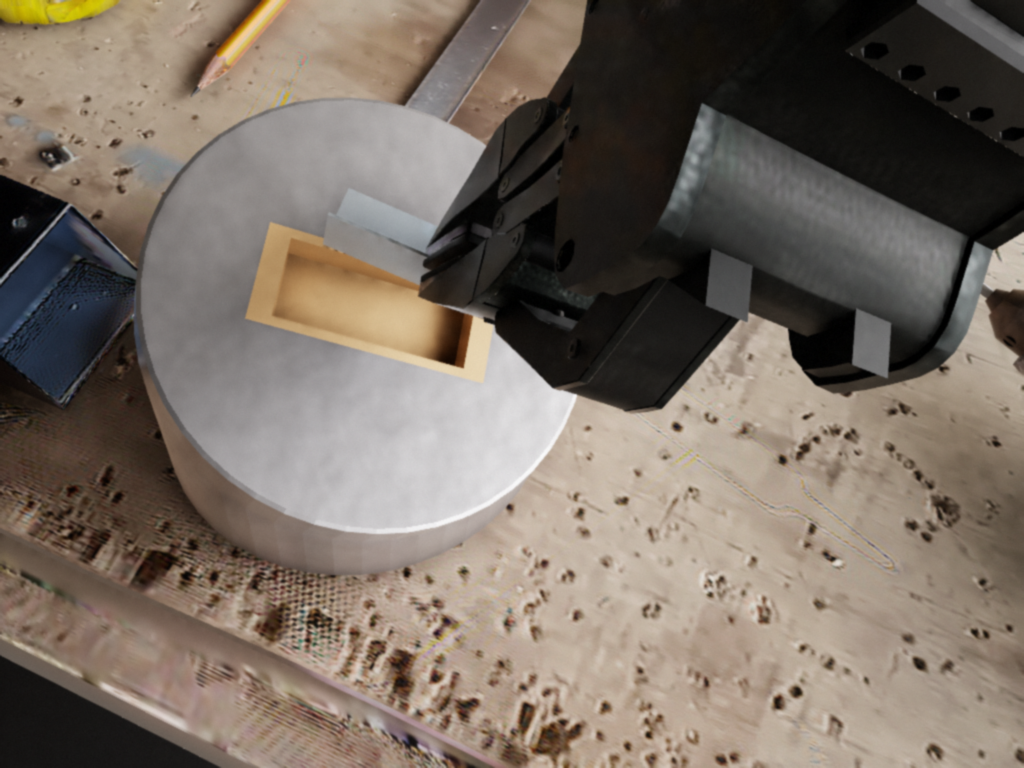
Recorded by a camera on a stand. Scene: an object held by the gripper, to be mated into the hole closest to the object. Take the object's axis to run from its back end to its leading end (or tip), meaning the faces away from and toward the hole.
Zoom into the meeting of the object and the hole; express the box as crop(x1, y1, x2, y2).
crop(330, 80, 730, 480)
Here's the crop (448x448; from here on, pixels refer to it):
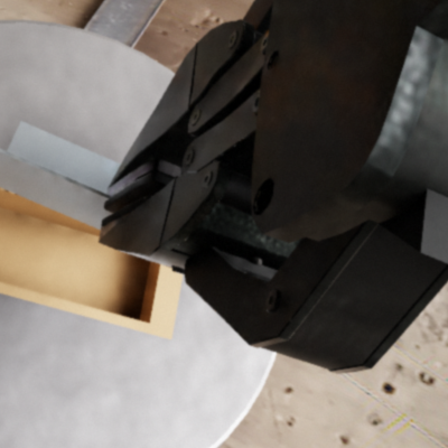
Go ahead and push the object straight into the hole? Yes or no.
No. Tilt the object's back end 7.0° right, pivoting on its leading end. Turn it 10.4° counterclockwise, as seen from its back end. Shift the object 7 mm left and 10 mm down in the image. Then slide it straight in.
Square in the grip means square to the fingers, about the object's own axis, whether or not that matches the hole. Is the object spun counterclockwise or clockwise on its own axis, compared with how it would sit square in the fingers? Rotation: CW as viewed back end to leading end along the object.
clockwise
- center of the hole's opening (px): x=54, y=251
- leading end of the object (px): x=102, y=194
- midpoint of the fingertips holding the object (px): x=160, y=234
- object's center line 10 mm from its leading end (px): x=109, y=175
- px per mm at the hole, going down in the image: 4.0
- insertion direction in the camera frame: [-0.35, 0.25, 0.90]
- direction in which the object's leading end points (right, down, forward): [-0.24, 0.29, 0.93]
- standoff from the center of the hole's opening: 15 mm
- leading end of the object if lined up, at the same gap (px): x=70, y=229
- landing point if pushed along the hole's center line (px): x=84, y=217
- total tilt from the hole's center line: 7.2°
